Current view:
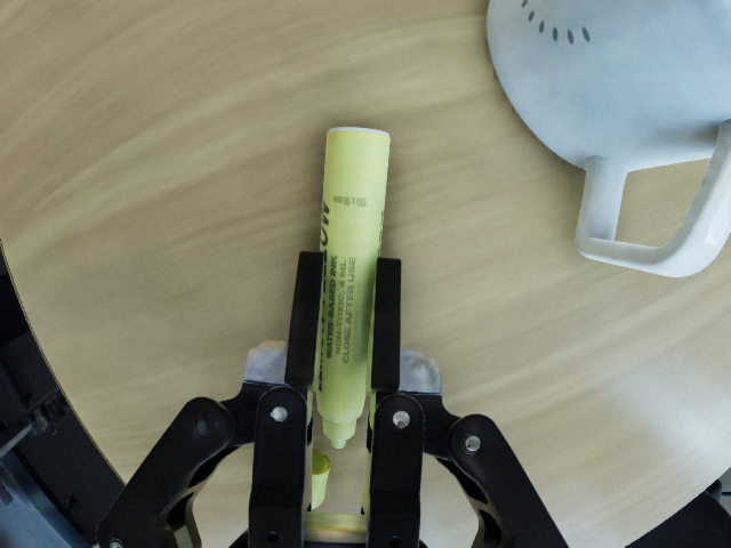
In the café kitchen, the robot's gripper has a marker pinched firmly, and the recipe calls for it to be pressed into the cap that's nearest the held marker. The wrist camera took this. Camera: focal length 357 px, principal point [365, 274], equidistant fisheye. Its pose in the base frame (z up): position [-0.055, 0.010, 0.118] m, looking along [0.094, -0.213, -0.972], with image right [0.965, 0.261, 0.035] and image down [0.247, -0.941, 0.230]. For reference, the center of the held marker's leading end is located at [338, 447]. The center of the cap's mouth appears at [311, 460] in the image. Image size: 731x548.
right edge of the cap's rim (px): [327, 465]
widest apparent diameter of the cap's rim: 32 px
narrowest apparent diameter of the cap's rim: 21 px
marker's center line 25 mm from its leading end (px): [340, 396]
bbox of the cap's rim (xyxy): [296, 450, 327, 471]
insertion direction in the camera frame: [-0.26, 0.94, 0.21]
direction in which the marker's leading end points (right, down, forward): [-0.08, 0.97, 0.25]
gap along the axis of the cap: 11.2 mm
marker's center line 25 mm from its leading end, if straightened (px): [354, 397]
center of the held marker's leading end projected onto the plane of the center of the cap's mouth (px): [331, 467]
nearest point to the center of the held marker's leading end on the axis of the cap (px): [317, 441]

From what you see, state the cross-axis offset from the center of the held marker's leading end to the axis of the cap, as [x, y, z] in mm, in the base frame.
[-8.3, 0.0, -1.5]

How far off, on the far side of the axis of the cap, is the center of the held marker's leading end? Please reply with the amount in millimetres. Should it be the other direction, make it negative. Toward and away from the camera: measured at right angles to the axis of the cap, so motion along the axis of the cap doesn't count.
-0.5

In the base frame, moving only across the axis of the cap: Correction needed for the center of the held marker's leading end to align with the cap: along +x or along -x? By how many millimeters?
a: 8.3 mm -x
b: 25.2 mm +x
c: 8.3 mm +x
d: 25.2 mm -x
a

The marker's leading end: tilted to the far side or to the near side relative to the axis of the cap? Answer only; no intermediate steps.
far side

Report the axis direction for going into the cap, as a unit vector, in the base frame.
[0.00, -1.00, 0.00]

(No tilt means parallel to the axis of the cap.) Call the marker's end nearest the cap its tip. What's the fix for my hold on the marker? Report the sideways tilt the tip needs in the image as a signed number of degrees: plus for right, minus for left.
-11°

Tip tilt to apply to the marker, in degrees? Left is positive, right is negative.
+11°
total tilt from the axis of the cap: 11°
